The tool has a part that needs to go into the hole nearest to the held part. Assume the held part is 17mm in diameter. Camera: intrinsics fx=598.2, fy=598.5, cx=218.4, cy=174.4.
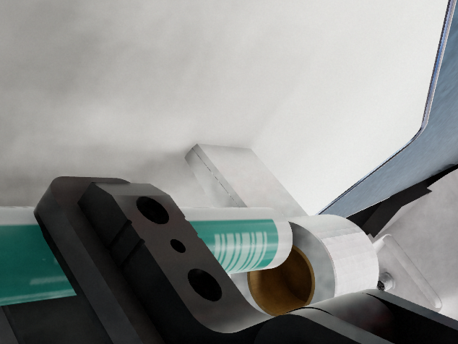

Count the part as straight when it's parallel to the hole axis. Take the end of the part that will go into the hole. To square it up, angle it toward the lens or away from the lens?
Away from the lens
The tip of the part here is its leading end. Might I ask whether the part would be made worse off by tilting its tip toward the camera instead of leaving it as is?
Yes
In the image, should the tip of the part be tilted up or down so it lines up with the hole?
up
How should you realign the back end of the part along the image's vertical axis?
Tilt it down
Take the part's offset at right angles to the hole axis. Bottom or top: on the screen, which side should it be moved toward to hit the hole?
bottom
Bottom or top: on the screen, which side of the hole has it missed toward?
top
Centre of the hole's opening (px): x=279, y=279
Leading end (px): x=267, y=237
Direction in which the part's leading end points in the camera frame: [0.62, 0.05, 0.79]
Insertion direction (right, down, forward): [0.57, 0.01, 0.82]
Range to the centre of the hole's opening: 17.2 cm
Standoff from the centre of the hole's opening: 3.4 mm
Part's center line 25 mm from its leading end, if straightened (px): x=216, y=245
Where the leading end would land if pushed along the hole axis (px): x=273, y=236
